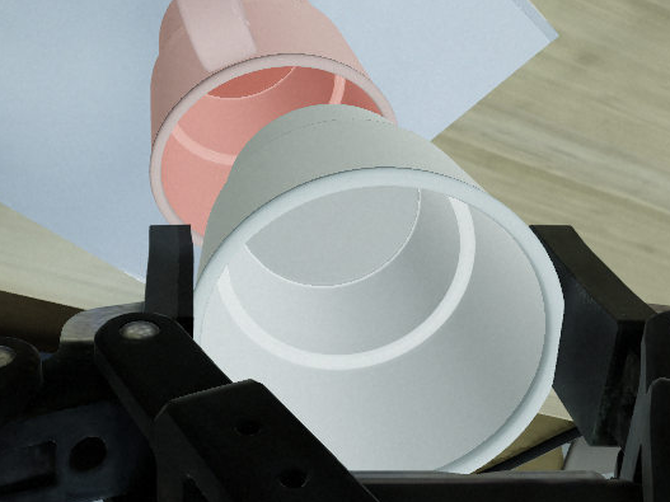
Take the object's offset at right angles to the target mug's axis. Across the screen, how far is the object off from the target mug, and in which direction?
9 mm to the right

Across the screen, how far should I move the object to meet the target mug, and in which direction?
9 mm to the left

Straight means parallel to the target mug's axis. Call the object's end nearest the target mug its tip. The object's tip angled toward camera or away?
away
